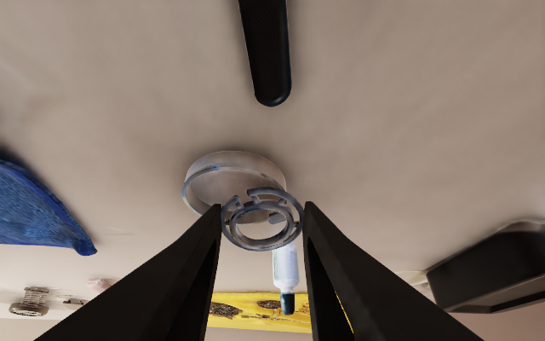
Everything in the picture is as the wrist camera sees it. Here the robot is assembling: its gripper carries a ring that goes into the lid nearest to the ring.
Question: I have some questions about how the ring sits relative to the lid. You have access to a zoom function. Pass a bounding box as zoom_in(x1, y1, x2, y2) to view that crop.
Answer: zoom_in(160, 70, 420, 330)
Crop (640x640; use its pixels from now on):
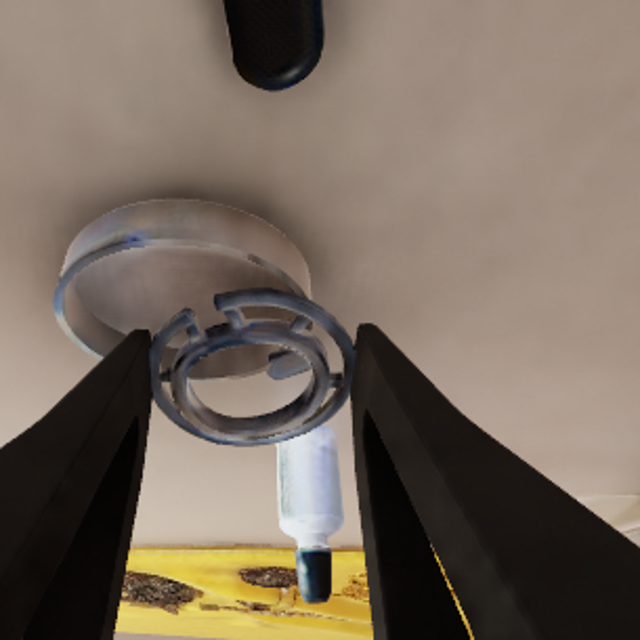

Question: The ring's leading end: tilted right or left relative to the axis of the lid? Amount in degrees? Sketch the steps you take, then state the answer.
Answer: Leading end at (248, 368)
10 mm back along its center line: (246, 411)
If it were straight, that would be at (246, 419)
The difference has a component of 0.8 px left
At about 5.77 px/mm, that's 0.8 / 5.77 = 0.1 mm
Its rear end leans asin(0.1 / 10) = 1° that way, so its leading end points right
Answer: right, 1 deg

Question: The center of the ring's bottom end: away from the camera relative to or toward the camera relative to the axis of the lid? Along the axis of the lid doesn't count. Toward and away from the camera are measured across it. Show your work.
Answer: Leading end at (248, 368), lid at (185, 321)
Gap along the axis ≈ 7.2 mm
Pushed straight in, it lands at (249, 335)
Its miss has a component of 9.7 px away from the camera
Scale that way ≈ 2.86 px/mm
Offset = 9.7 / 2.86 = 3.4 mm
Answer: away

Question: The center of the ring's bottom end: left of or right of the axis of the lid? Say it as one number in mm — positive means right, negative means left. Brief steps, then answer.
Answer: Leading end at (248, 368), lid at (185, 321)
Gap along the axis ≈ 7.2 mm
Pushed straight in, it lands at (249, 335)
Its miss has a component of 64.8 px right
Scale that way ≈ 5.3 px/mm
Offset = 64.8 / 5.3 = 12.2 mm
Answer: 12.2

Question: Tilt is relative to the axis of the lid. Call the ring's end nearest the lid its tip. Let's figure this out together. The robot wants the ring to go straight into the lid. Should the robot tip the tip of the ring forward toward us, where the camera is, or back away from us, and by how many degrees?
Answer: Forward toward us, 15 degrees.

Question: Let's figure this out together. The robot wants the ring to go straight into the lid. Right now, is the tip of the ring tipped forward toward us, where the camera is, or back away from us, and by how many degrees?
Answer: Back away from us, 15 degrees.

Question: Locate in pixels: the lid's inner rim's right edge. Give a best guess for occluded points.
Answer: (304, 328)

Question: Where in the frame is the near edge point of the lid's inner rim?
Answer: (185, 244)

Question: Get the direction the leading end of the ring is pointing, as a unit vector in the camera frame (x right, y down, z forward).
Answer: [-0.01, -0.58, 0.82]

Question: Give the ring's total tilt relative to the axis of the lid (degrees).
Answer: 15 deg
